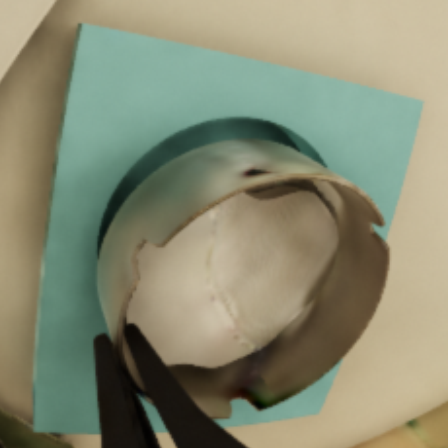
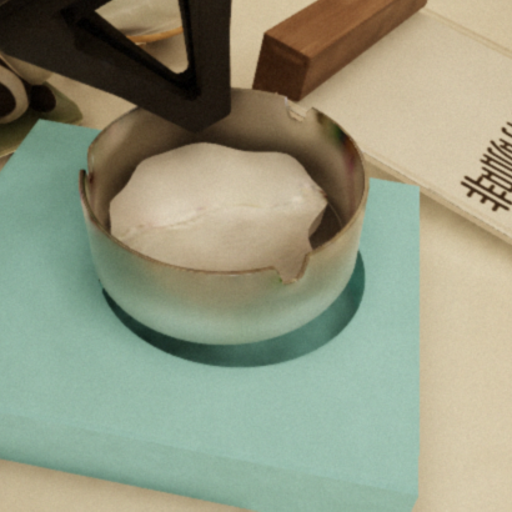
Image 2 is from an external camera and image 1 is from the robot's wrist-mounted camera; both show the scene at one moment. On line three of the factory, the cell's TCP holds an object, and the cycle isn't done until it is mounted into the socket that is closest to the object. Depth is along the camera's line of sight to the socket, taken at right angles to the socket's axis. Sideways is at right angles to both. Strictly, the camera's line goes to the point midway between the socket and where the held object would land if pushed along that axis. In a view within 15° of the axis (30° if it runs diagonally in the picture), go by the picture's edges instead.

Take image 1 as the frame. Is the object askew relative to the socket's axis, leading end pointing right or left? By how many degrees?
0 degrees

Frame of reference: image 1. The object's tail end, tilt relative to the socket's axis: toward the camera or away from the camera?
away

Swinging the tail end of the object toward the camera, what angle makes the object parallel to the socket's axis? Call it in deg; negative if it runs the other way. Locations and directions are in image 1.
5

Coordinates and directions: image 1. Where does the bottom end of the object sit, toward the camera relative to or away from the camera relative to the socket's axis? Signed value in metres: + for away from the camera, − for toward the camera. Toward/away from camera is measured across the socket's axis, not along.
0.0006
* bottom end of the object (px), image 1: [225, 260]
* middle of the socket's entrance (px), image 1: [228, 245]
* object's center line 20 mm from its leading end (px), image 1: [253, 295]
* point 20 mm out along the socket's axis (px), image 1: [253, 274]
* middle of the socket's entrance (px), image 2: [233, 259]
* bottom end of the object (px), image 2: [226, 241]
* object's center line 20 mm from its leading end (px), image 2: [225, 194]
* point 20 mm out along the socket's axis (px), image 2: [238, 211]
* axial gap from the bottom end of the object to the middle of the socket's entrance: 0.0050 m
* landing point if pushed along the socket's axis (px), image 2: [225, 253]
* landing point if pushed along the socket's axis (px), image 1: [220, 253]
